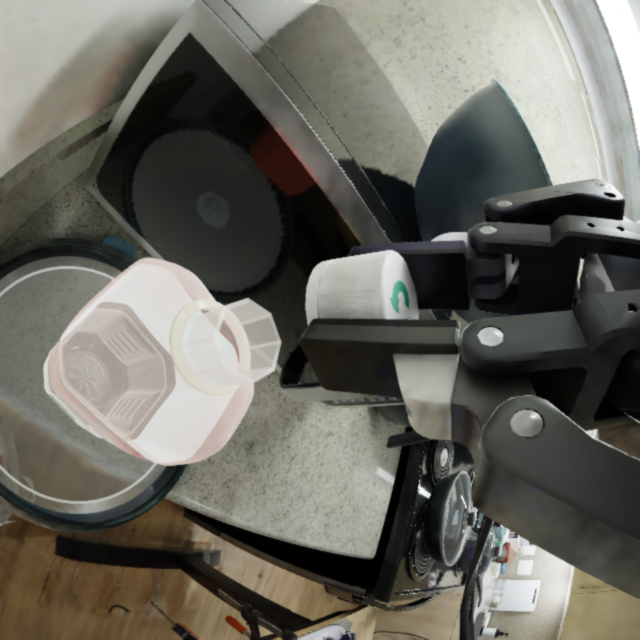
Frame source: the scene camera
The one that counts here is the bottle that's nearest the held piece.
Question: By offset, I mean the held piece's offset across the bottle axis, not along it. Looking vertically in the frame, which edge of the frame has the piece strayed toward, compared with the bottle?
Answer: The top edge

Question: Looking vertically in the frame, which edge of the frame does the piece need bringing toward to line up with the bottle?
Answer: The bottom edge

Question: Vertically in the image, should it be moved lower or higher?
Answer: Lower

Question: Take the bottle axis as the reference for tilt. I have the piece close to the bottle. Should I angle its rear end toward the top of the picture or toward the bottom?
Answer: Top

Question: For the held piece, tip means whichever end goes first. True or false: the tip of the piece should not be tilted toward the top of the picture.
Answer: True

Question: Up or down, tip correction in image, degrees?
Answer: Down 6°

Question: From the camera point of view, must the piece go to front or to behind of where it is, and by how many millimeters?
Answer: To front, 21.0 mm

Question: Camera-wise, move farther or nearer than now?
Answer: Nearer

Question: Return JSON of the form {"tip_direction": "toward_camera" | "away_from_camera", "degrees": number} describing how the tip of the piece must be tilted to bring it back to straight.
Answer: {"tip_direction": "away_from_camera", "degrees": 3}

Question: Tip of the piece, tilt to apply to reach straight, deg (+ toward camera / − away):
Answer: -3°
